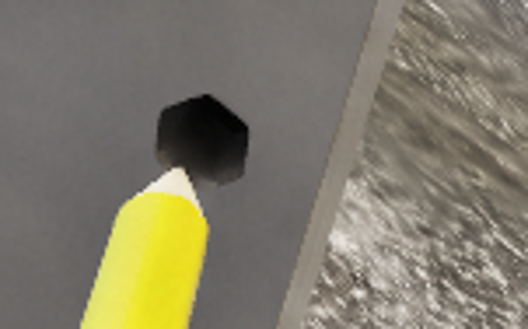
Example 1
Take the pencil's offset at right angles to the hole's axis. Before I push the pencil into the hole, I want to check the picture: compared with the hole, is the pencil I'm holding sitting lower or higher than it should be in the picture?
higher
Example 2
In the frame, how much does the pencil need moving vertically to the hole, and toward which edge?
1.6 mm, toward the bottom edge
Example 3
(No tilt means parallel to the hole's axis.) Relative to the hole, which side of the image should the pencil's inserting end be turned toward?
Right
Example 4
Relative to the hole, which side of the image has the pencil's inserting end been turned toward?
Left
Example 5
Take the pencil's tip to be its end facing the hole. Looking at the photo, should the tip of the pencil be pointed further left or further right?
It should be pointed further right.
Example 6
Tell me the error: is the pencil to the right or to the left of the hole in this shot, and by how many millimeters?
To the right, 0.7 millimeters
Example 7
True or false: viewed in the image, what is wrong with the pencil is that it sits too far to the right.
True
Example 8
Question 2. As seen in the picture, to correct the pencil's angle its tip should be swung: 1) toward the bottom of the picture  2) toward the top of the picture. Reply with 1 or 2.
1
